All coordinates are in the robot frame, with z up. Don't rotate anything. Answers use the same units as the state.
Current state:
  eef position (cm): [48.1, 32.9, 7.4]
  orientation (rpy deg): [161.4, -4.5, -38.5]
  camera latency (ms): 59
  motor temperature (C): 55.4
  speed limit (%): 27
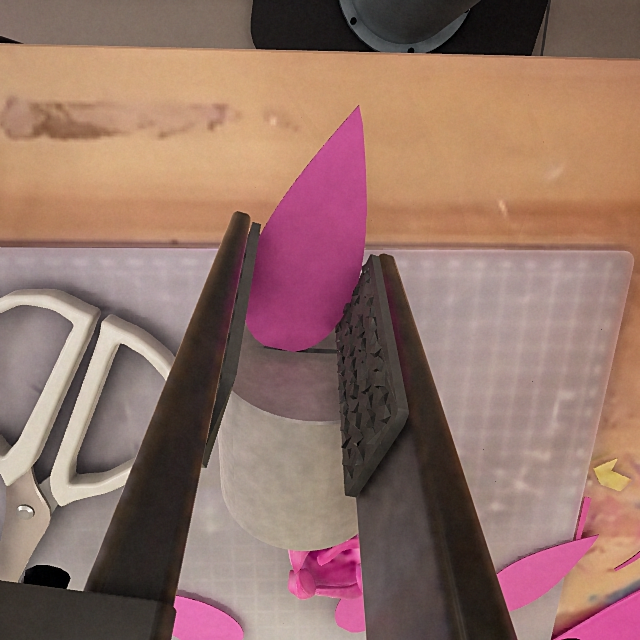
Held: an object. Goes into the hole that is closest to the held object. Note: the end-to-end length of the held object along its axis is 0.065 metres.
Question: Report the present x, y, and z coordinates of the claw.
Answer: [48.1, 32.9, 7.4]
